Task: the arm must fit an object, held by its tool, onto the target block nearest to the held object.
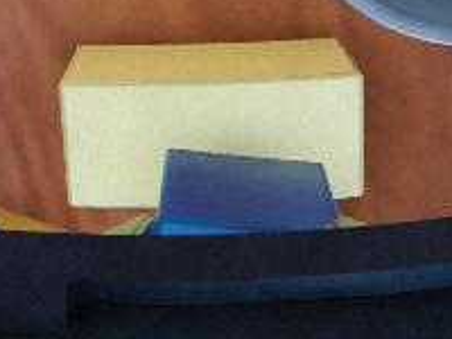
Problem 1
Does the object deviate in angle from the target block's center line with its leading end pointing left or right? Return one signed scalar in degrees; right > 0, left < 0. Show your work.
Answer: Leading end at (235, 222)
10 mm back along its center line: (236, 248)
If it were straight, that would be at (238, 246)
The difference has a component of 1.3 px left
At about 5.66 px/mm, that's 1.3 / 5.66 = 0.2 mm
Its back end leans asin(0.2 / 10) = 1° that way, so its leading end points right
Final answer: 1
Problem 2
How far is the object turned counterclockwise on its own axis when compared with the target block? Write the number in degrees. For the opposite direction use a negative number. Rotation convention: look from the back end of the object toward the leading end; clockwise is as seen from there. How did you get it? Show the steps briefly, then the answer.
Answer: Across its leading end, its midline runs from (157, 213) to (313, 228)
Matched to the target block, that would run from (157, 223) to (314, 218)
So it's rolled about 9° clockwise
Final answer: -9
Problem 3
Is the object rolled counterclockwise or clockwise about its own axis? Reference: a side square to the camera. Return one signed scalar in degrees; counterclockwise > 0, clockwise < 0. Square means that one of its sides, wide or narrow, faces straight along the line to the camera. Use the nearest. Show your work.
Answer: Across its leading end, its midline runs from (157, 213) to (313, 228)
Square to the camera, that would run from (157, 224) to (314, 218)
So it's rolled about 9° clockwise
Final answer: -9
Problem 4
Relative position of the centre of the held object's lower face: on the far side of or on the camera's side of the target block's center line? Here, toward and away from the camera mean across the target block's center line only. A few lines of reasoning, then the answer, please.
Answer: Leading end at (235, 222), target block at (213, 145)
Gap along the axis ≈ 14.5 mm
Pushed straight on, it lands at (232, 192)
Its miss has a component of 47.6 px away from the camera
Scale that way ≈ 4.36 px/mm
Offset = 47.6 / 4.36 = 10.9 mm
Final answer: Far side
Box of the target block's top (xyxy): [57, 71, 364, 208]
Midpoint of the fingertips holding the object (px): (229, 232)
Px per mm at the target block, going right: 5.0
